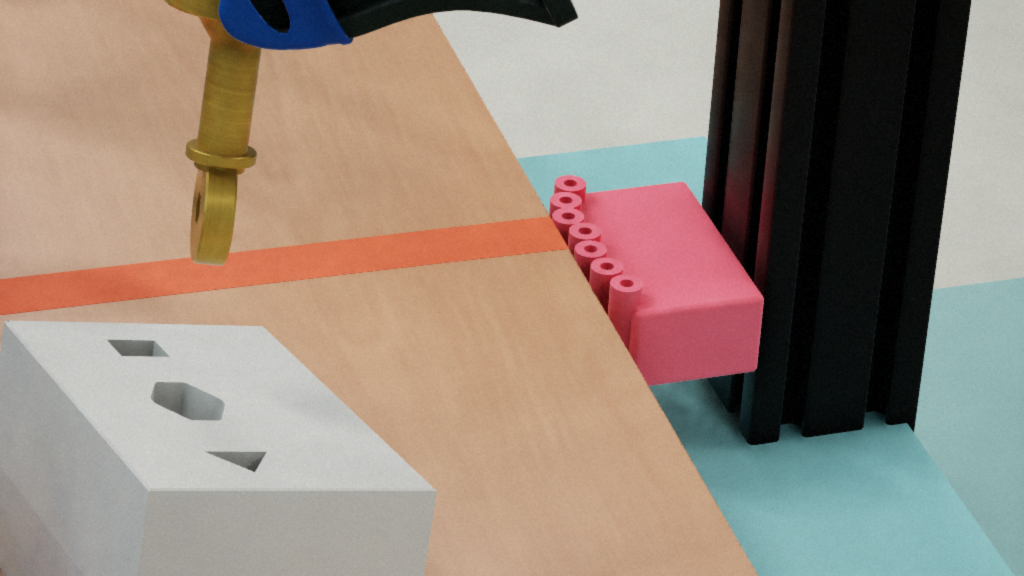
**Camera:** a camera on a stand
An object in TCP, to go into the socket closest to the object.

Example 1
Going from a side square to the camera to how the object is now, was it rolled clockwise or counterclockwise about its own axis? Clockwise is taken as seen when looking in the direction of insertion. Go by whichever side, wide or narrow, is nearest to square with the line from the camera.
Counterclockwise

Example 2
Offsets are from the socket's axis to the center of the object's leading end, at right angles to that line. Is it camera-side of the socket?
No.

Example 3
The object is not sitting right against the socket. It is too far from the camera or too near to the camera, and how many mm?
Too far from the camera, by 11 mm.
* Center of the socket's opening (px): (187, 401)
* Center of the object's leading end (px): (206, 262)
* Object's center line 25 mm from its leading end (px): (219, 168)
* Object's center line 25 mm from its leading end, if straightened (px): (219, 168)
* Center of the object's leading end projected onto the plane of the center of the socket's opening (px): (189, 388)
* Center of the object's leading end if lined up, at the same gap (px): (205, 273)
